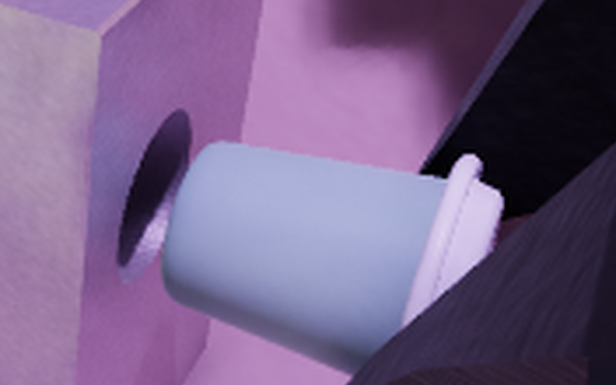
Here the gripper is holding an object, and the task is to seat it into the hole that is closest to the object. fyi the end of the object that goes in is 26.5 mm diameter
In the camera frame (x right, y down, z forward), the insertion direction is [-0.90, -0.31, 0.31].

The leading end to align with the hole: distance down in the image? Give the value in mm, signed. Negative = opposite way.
-1.6
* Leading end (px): (189, 219)
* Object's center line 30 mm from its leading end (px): (388, 277)
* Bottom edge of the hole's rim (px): (127, 283)
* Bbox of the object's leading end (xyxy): [157, 139, 219, 298]
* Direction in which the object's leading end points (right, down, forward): [-0.90, -0.28, 0.33]
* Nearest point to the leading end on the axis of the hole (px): (194, 209)
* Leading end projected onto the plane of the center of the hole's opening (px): (151, 206)
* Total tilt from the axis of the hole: 2°
